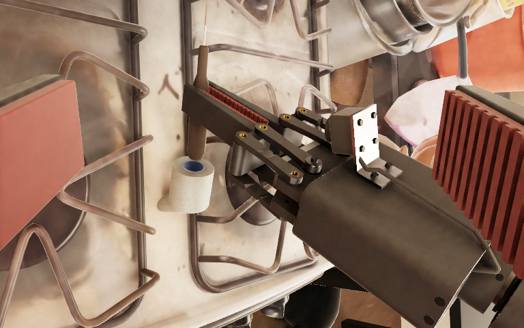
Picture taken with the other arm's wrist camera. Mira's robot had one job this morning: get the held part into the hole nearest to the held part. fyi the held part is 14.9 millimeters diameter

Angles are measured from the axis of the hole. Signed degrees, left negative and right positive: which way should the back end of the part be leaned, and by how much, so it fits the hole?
+3°
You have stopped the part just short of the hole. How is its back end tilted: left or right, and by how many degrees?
Left, 3°
